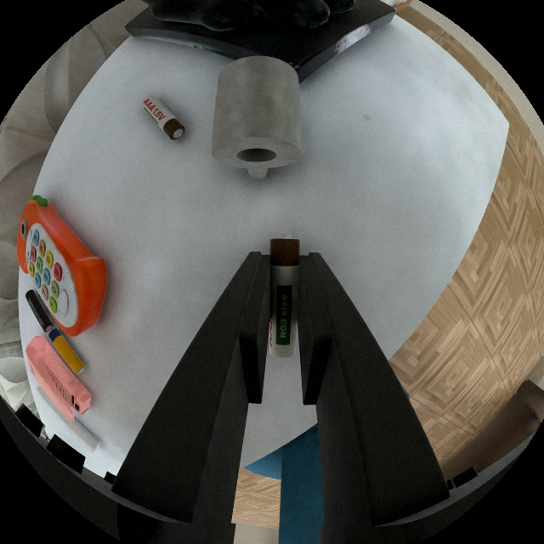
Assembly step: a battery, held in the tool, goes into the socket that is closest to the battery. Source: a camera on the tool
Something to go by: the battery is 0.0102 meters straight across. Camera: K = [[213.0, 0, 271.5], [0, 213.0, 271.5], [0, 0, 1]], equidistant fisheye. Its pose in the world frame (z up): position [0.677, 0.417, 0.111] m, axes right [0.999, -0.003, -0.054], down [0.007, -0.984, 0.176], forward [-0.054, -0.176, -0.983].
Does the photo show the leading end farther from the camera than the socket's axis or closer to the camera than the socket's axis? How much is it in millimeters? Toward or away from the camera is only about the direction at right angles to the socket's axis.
Farther, 2 mm
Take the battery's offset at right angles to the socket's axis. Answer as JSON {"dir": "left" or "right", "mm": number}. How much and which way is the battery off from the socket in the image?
{"dir": "right", "mm": 9}
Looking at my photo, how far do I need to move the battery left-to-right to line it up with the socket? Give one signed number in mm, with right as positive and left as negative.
-9 mm
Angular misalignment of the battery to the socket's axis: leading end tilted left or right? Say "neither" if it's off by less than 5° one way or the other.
neither
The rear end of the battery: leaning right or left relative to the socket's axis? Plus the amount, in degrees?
Left, 1°
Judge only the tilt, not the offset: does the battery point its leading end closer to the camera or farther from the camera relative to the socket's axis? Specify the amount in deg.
Closer, 1°
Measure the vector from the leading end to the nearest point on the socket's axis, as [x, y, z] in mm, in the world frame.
[-9.2, 0.0, 2.8]
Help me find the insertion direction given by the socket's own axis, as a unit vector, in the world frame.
[0.00, 1.00, 0.00]
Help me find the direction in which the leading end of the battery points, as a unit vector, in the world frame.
[0.01, 1.00, 0.01]
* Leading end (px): [285, 234]
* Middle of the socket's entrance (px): [256, 155]
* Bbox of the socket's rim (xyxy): [236, 148, 276, 162]
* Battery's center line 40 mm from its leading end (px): [282, 342]
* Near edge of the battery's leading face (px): [286, 234]
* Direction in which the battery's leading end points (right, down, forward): [0.01, -0.98, -0.19]
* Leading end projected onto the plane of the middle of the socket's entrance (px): [284, 157]
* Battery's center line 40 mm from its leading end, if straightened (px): [283, 343]
